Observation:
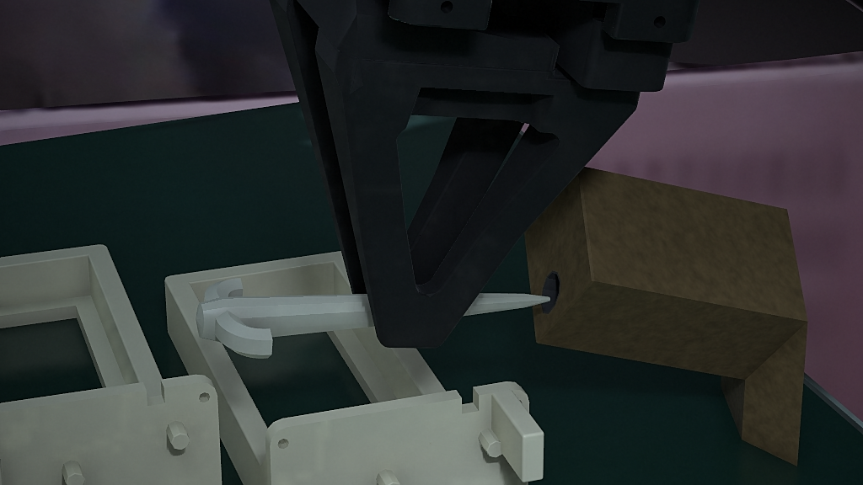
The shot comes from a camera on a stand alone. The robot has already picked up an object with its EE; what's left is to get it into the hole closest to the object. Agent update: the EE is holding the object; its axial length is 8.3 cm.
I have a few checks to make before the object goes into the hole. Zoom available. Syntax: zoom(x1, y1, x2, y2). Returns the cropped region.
zoom(460, 240, 600, 380)
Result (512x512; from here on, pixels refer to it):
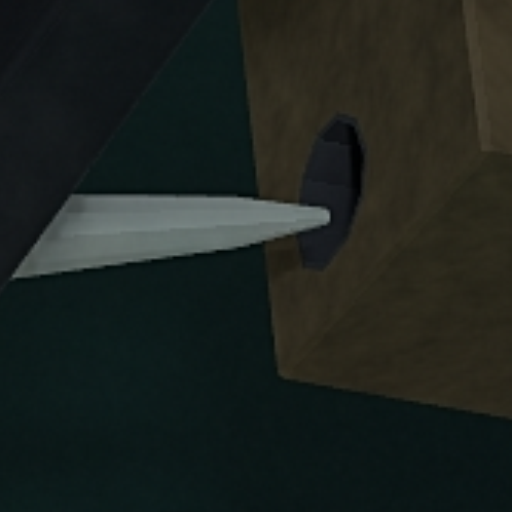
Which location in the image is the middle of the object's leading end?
[326, 216]
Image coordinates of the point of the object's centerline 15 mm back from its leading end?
[103, 229]
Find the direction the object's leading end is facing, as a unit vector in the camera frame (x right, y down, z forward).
[0.95, -0.05, 0.30]
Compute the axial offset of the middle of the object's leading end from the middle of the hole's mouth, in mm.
3.4 mm
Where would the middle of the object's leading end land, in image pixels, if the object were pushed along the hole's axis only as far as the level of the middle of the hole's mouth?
[374, 225]
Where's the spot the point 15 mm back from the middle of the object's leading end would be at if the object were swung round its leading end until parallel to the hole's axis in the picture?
[114, 177]
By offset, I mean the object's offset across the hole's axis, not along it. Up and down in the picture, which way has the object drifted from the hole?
Down
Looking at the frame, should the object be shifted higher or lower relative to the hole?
Higher
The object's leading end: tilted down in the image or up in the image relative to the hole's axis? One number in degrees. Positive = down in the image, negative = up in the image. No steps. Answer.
-13
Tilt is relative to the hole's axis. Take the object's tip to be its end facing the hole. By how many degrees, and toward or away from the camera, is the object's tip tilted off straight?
5 degrees, toward the camera.
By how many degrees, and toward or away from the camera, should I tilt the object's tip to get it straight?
5 degrees, away from the camera.
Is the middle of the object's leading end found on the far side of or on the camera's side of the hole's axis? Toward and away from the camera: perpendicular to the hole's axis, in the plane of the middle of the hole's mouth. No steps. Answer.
camera's side
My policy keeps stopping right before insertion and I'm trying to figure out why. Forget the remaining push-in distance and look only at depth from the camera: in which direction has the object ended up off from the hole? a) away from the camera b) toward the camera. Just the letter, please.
b
